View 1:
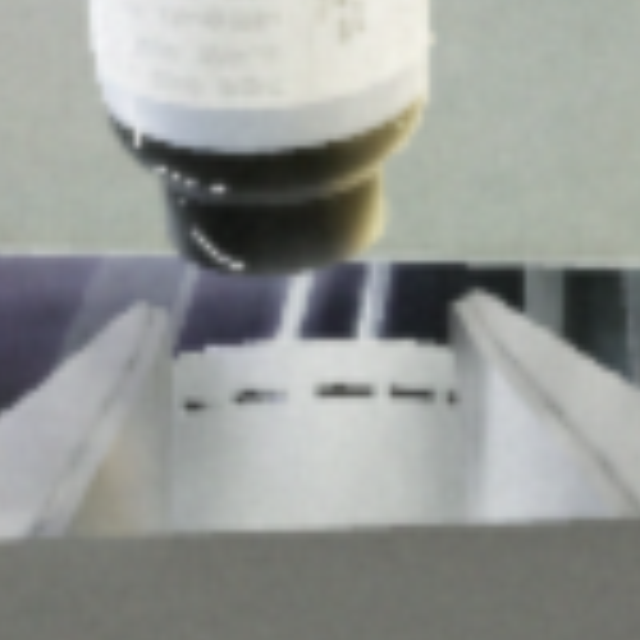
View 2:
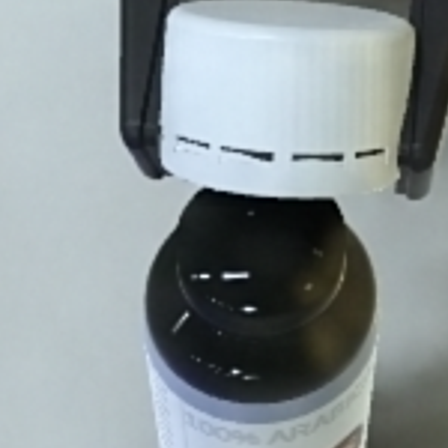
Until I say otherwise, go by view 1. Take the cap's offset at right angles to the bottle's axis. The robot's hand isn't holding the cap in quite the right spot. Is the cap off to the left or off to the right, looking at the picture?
It's off to the right.
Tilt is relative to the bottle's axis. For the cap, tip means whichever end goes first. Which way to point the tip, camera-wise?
Toward the camera.
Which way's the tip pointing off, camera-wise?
Away from the camera.
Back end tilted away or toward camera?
toward
